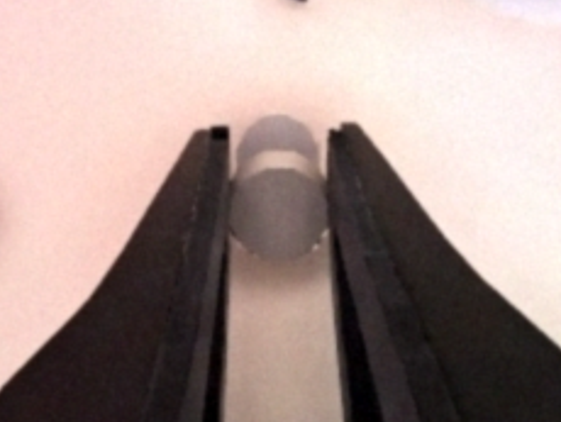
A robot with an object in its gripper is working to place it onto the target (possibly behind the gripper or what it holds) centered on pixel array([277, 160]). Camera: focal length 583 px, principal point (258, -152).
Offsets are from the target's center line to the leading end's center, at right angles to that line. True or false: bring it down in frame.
False
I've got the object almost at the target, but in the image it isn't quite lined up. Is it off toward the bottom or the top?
bottom
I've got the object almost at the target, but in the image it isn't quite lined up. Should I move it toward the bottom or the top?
top
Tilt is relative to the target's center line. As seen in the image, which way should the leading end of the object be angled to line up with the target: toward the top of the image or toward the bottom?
bottom
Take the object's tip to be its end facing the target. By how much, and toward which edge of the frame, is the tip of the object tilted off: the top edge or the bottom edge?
29° toward the top edge
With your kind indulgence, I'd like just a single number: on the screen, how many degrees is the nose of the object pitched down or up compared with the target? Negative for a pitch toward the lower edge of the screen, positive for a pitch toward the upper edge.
+29°
